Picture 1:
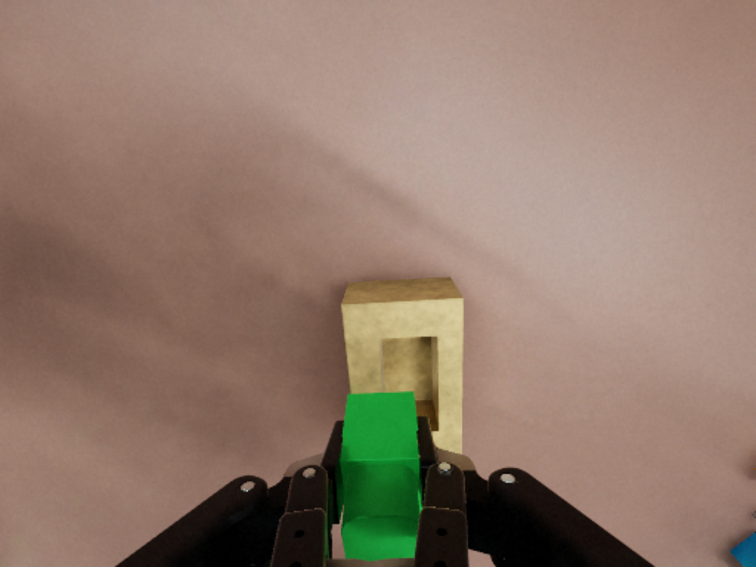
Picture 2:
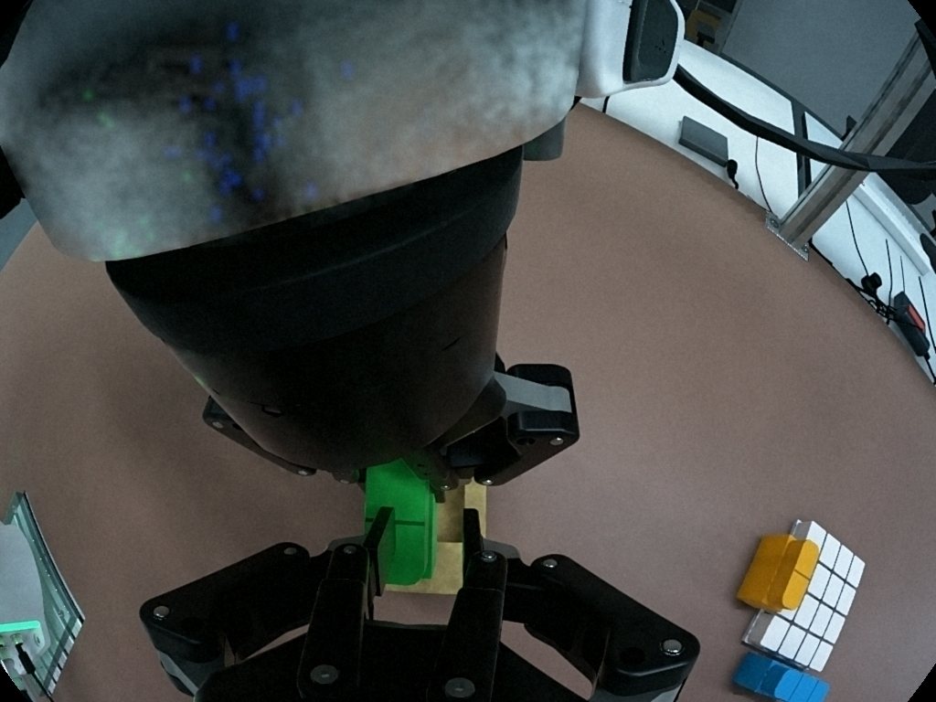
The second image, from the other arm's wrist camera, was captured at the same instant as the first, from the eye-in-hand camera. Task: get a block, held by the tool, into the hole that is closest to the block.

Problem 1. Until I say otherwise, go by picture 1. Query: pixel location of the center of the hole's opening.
(410, 387)

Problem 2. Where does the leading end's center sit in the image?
(384, 440)

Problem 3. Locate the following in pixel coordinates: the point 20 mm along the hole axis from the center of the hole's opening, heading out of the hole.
(413, 410)

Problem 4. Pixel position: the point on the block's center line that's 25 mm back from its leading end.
(384, 487)

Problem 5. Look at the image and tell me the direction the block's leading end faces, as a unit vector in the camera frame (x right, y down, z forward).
[0.02, -0.40, 0.91]

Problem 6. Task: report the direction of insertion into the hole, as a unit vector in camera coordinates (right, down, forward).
[0.02, -0.32, 0.95]

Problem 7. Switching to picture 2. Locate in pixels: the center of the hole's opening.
(440, 494)

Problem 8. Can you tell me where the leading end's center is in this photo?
(410, 509)

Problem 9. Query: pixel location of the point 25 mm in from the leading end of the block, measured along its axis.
(404, 514)

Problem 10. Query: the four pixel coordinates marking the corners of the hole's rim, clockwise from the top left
(417, 446), (465, 447), (464, 542), (414, 541)

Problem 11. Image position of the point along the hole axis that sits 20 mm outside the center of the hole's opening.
(438, 493)

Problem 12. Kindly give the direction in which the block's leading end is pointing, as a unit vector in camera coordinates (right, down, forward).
[-0.02, 0.30, 0.95]

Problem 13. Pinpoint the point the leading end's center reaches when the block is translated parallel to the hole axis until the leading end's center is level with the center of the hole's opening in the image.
(415, 509)

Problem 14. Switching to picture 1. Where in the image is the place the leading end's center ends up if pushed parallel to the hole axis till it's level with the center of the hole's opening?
(384, 404)

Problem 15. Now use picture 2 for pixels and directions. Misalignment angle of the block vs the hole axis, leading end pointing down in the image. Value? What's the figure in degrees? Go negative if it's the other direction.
-5

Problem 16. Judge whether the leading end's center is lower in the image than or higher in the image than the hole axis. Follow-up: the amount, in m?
0.0107 m lower

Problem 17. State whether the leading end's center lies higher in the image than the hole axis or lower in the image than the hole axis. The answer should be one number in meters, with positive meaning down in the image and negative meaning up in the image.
0.0107

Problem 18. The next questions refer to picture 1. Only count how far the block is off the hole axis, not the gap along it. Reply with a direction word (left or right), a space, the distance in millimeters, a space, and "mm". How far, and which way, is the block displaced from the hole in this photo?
left 15.6 mm
